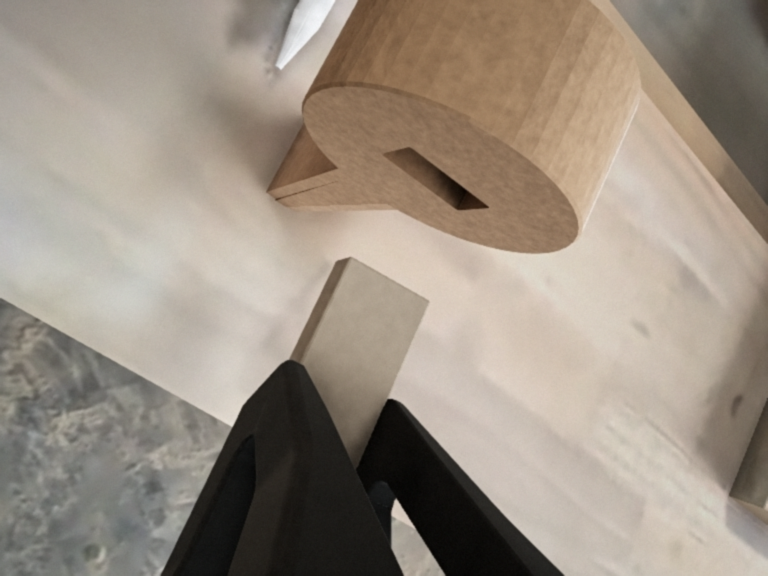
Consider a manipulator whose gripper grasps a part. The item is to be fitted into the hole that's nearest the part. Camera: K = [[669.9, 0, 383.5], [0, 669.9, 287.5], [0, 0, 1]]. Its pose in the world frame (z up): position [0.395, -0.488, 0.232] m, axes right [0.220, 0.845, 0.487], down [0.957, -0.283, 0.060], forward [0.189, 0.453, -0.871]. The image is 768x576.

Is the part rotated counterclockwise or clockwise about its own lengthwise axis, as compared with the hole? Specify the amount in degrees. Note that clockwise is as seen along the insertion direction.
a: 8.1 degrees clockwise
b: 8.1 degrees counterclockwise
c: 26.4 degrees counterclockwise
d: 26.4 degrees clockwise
b
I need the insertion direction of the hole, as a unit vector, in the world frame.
[-0.71, 0.70, 0.00]
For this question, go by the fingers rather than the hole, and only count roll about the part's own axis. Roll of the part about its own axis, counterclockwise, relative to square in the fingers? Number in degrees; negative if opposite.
7.0
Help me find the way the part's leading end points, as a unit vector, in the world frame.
[-0.72, 0.70, -0.06]
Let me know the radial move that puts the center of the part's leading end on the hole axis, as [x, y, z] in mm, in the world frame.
[0.2, 0.2, 0.5]
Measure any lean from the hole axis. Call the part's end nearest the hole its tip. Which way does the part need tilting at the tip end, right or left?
Right
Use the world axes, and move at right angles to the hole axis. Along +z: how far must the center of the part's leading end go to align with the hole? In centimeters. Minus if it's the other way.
0.0
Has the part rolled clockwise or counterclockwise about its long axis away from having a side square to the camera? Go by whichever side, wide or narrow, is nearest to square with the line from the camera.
Clockwise
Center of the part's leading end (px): [383, 280]
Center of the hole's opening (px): [435, 180]
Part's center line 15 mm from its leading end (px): [350, 353]
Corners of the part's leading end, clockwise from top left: [336, 259], [350, 255], [432, 301], [413, 303]
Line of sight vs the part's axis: 76.1 degrees
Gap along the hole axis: 2.2 cm
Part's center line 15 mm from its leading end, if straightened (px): [348, 352]
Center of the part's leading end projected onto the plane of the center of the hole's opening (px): [433, 180]
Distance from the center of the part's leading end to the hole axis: 0.1 cm
